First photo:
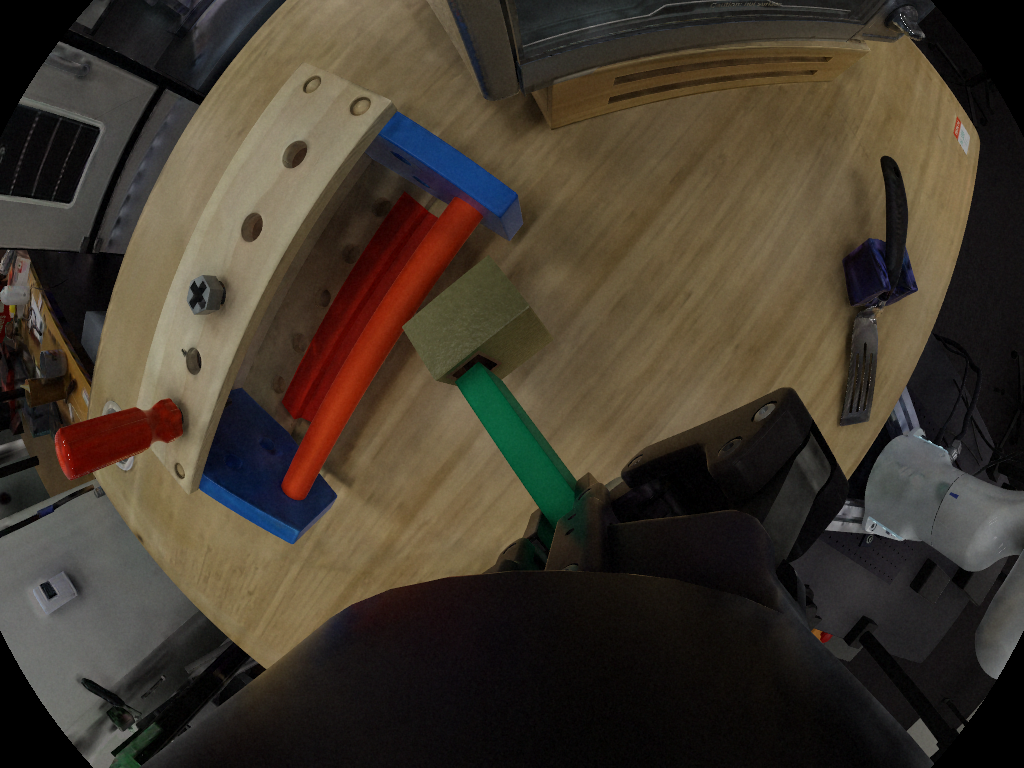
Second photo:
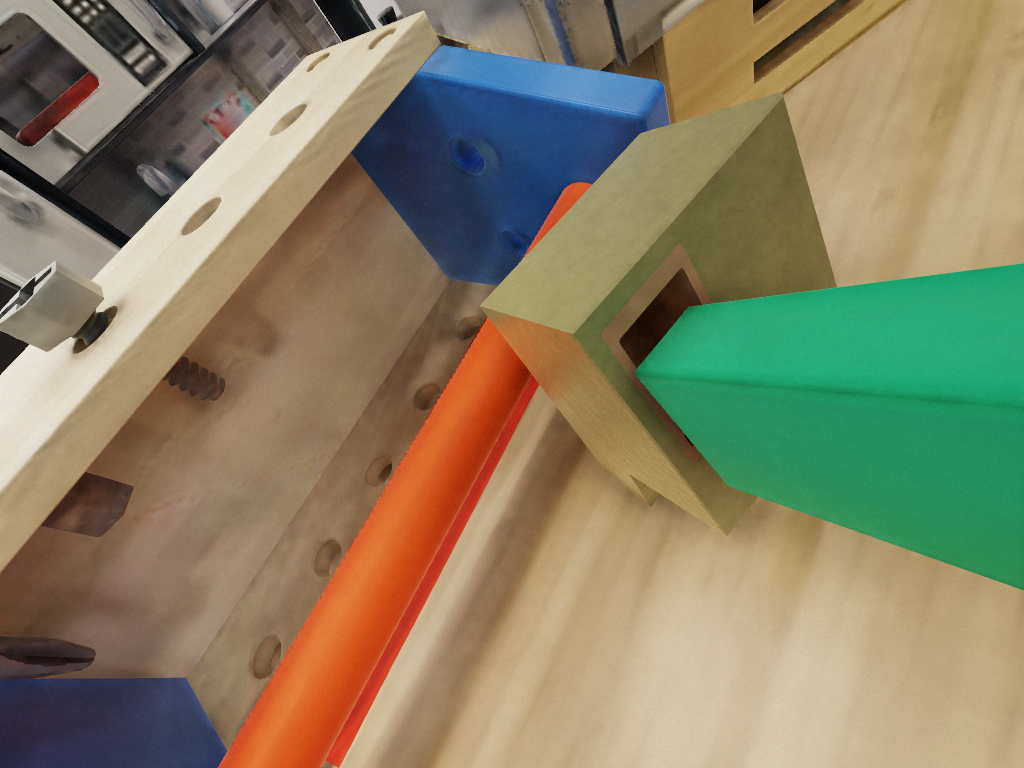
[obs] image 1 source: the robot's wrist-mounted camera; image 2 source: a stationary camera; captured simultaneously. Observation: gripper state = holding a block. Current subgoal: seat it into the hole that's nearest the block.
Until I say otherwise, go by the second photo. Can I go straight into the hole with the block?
No. Swing the block's tail end 9 degrees down in the image and 10 degrees away from the camera, pivoting on its leading end. Turn it 2 degrees counterclockwise, as seen from its tail end. Shift the block 4 mm up in the image and 3 mm towards the camera. Then guide it straight in.
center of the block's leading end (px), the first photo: [479, 381]
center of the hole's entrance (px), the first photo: [476, 369]
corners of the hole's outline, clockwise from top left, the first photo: [451, 375], [478, 354], [497, 364], [474, 382]
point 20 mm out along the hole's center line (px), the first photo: [499, 403]
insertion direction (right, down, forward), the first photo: [-0.56, -0.79, 0.23]
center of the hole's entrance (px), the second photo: [687, 365]
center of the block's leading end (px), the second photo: [708, 399]
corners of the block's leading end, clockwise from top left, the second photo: [688, 305], [774, 423], [727, 487], [631, 372]
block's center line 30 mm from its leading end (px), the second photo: [933, 431]
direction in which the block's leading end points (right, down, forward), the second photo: [-0.35, -0.07, 0.93]
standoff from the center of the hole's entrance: 4 mm
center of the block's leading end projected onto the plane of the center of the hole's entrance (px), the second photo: [688, 392]
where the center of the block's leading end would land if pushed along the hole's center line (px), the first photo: [474, 374]
